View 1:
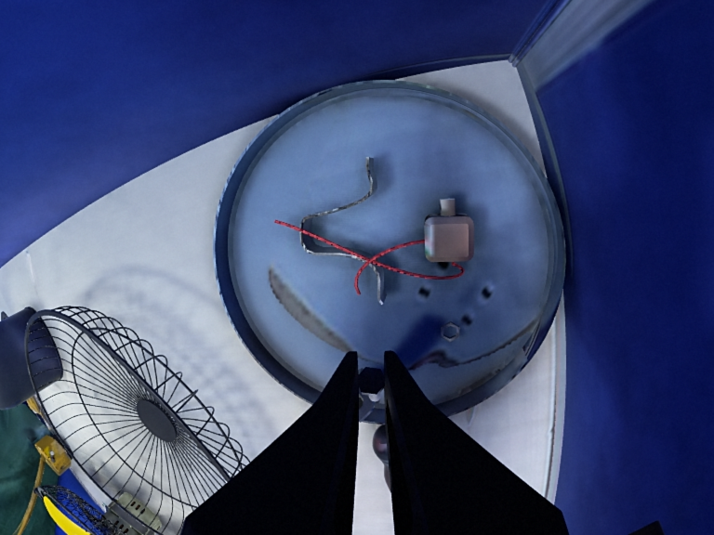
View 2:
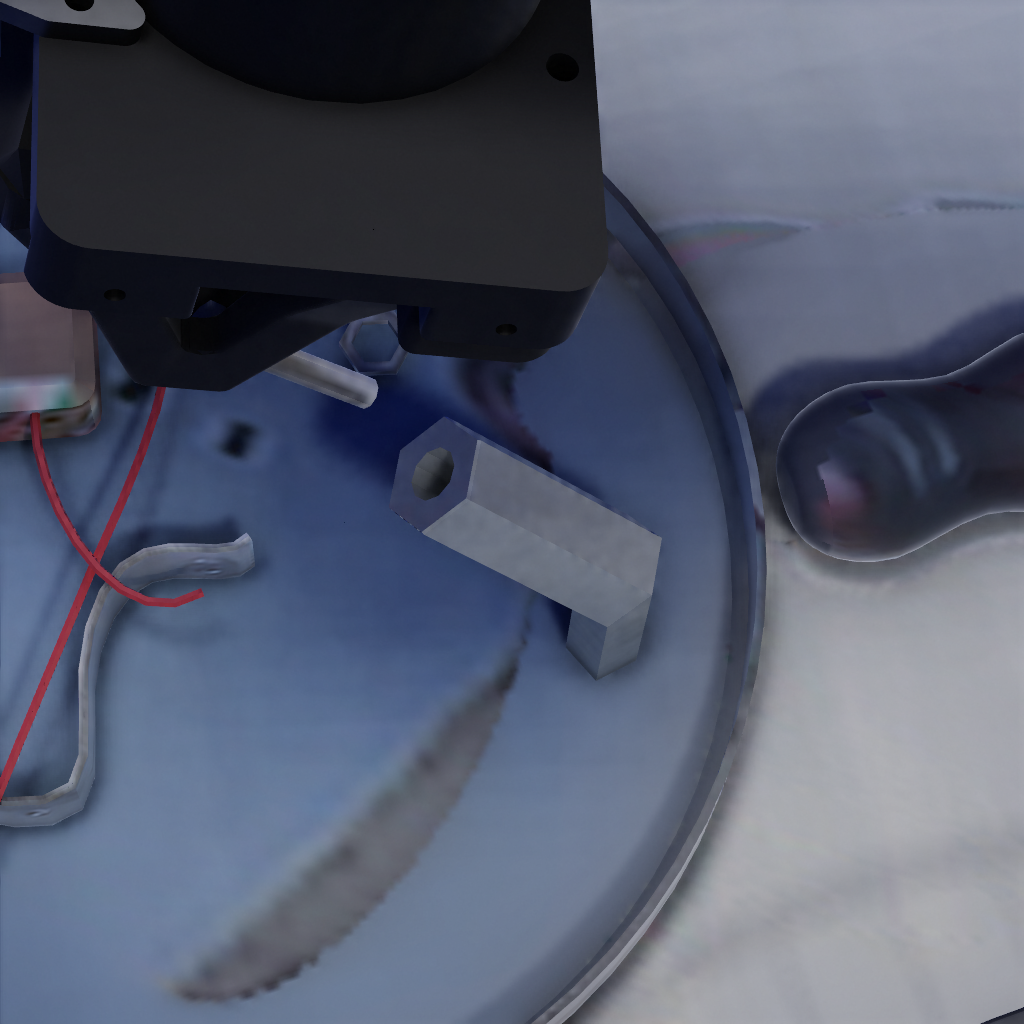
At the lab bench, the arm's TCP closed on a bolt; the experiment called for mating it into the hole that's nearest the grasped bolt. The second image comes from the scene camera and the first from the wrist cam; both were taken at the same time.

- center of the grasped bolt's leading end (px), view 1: [374, 396]
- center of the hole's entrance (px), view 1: [353, 401]
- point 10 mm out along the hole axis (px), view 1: [353, 399]
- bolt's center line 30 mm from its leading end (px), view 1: [371, 381]
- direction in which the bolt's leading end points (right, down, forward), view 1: [0.09, 0.52, 0.85]
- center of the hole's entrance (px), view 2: [432, 473]
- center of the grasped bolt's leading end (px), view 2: [367, 393]
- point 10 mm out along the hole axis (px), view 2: [386, 449]
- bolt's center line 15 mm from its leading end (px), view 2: [290, 363]
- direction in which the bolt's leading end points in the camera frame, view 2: [0.71, 0.26, 0.65]
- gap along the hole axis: 0.0126 m
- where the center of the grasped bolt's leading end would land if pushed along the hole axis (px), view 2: [424, 424]
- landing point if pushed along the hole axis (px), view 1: [374, 398]
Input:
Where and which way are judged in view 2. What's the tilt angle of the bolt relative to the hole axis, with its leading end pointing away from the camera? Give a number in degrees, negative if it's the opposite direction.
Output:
-1
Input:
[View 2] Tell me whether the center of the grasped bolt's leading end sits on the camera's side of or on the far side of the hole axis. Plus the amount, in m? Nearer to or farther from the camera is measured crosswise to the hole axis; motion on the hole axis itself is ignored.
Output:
far side, 0.0069 m
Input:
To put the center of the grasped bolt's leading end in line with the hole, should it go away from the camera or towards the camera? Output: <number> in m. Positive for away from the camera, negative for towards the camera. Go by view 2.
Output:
-0.0069
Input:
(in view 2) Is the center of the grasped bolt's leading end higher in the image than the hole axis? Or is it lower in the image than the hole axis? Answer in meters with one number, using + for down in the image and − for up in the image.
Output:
-0.0060
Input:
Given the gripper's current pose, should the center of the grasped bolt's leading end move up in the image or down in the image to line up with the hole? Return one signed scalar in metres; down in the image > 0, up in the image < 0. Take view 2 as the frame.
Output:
+0.0060
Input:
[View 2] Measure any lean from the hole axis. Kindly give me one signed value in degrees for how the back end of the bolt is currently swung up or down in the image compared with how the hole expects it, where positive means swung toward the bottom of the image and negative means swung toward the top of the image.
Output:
+6°
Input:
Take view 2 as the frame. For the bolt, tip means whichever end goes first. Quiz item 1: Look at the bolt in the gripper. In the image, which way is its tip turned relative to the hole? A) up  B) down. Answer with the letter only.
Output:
A
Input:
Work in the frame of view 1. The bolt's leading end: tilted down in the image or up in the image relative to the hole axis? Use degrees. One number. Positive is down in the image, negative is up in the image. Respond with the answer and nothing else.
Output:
+5
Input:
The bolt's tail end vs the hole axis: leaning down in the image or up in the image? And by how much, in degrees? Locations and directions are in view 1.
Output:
up, 5°
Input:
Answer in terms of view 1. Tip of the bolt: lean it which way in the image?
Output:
Left
